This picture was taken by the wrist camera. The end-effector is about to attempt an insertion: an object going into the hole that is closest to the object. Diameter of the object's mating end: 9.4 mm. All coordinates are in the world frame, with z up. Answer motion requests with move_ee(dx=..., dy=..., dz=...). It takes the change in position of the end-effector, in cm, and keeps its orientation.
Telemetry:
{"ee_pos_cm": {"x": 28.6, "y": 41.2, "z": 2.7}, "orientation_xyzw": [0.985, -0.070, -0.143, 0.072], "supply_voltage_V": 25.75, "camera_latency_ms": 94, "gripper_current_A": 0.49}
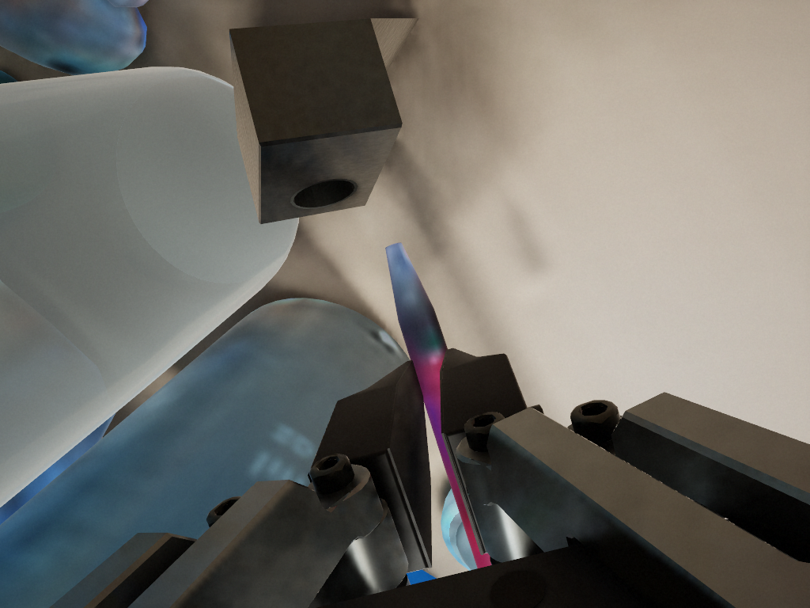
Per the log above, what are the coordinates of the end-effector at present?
{"x": 28.6, "y": 41.2, "z": 2.7}
